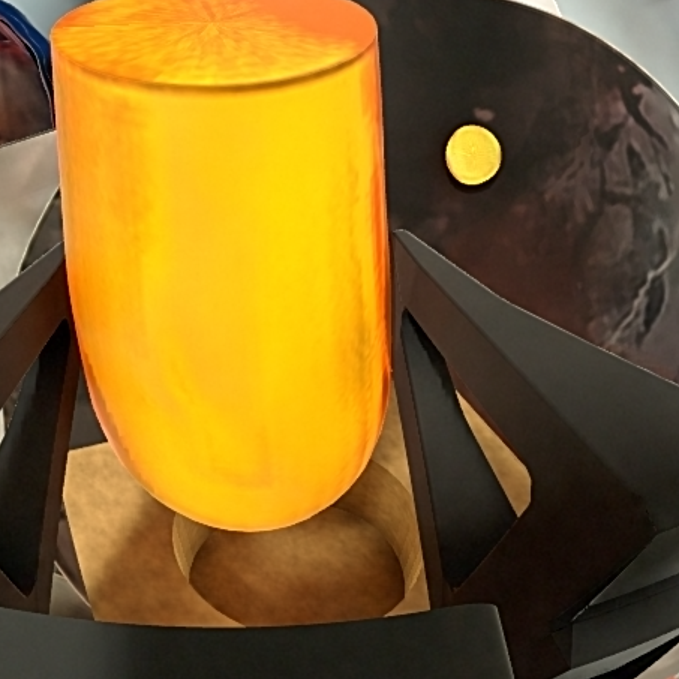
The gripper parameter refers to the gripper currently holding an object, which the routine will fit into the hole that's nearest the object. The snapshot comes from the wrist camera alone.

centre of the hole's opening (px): (297, 535)
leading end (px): (242, 443)
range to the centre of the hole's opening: 17.0 cm
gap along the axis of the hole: 34.1 mm
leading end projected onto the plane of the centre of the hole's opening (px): (249, 514)
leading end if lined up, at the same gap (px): (299, 467)
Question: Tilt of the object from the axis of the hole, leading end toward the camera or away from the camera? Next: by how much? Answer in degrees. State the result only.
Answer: 0°
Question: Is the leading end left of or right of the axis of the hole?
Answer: left
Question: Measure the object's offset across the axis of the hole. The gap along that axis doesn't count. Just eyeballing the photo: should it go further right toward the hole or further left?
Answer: It should go further right.
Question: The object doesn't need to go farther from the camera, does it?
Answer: No, it doesn't.
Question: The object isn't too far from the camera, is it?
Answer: Yes, it is.
